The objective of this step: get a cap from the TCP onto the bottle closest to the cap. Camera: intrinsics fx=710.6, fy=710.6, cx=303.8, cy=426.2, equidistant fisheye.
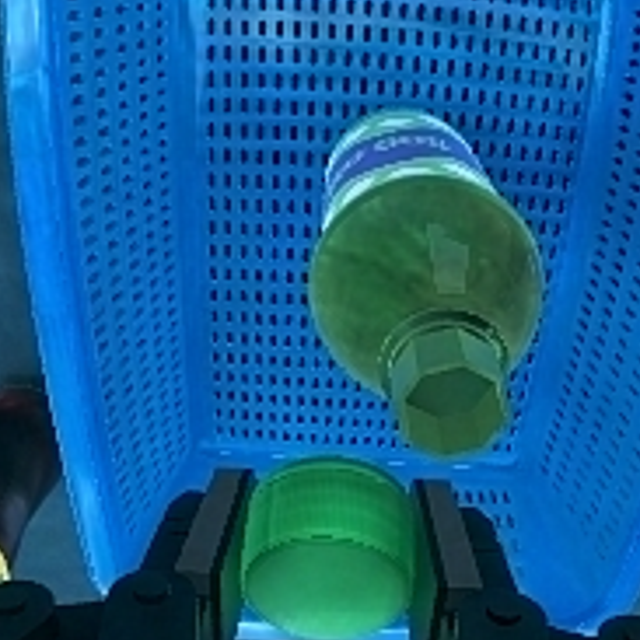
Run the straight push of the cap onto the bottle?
Not yet. Swing the cap's back end 3° toward the camera, pivoting on its leading end. Move the cap 25.1 mm right and 5.0 mm toward the camera. Then guide it straight on.

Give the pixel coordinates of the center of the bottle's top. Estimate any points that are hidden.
(453, 412)

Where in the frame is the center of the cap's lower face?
(331, 517)

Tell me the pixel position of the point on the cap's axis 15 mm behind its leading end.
(327, 579)

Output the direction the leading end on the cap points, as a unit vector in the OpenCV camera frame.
[0.07, -0.62, 0.78]

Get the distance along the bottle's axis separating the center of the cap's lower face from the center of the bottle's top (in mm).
24.0 mm

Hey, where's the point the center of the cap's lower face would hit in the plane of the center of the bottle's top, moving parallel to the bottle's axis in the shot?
(334, 440)
